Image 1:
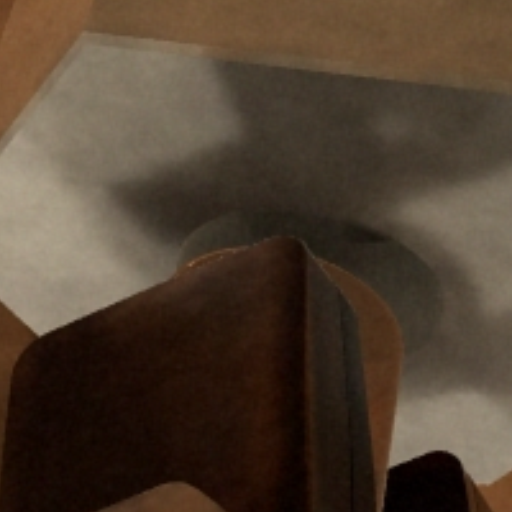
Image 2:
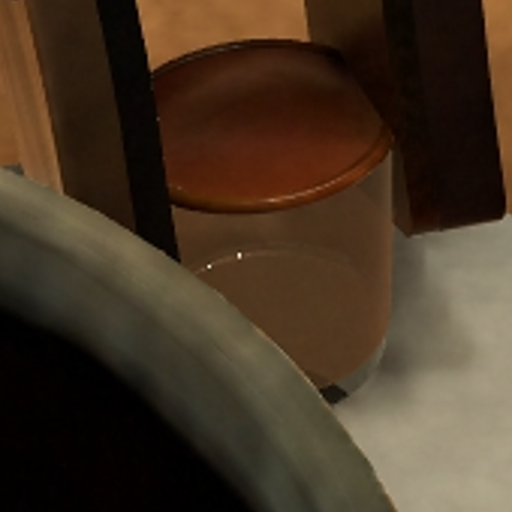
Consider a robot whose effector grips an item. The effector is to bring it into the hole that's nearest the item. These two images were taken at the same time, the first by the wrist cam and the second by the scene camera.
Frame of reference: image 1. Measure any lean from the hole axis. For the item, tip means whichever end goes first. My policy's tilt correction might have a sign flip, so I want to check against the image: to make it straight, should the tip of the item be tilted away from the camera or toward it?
The tip should be tilted toward the camera.
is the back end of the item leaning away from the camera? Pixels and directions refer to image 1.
no
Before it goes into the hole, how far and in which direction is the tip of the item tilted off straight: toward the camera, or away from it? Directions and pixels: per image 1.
6° away from the camera
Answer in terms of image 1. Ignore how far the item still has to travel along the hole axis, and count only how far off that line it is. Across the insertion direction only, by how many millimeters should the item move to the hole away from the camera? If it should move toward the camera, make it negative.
-1.6 mm
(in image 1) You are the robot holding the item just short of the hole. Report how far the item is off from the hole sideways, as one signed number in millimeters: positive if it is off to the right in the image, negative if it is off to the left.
-1.6 mm
